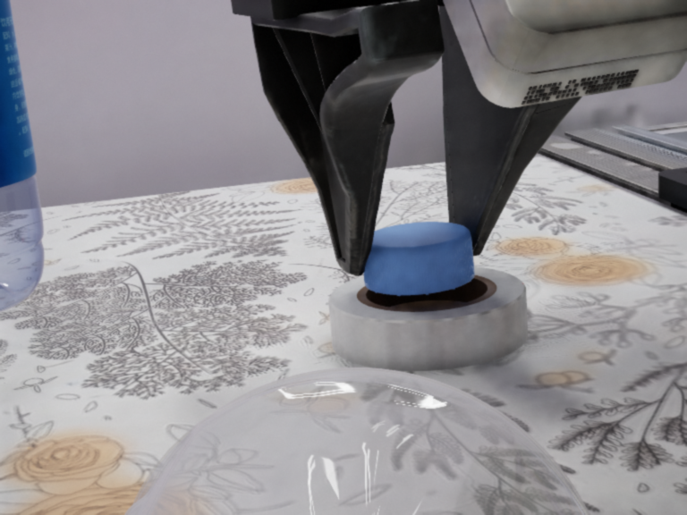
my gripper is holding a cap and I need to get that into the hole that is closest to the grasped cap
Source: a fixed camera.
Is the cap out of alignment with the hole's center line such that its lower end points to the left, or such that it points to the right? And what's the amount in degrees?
1° right

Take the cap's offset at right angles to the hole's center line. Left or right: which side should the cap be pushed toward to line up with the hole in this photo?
right

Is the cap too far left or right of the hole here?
left

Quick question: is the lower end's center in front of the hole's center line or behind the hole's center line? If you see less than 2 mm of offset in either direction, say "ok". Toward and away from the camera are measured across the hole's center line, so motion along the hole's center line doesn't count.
ok
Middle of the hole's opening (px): (426, 290)
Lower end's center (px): (419, 279)
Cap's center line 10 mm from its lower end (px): (416, 247)
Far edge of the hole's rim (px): (425, 274)
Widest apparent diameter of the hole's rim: 122 px
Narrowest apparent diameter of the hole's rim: 34 px
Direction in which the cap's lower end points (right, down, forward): [0.10, 0.96, 0.25]
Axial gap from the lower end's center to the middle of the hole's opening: 3 mm
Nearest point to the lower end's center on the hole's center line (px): (425, 280)
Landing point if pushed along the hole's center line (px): (420, 290)
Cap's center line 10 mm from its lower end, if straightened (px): (417, 246)
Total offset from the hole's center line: 2 mm
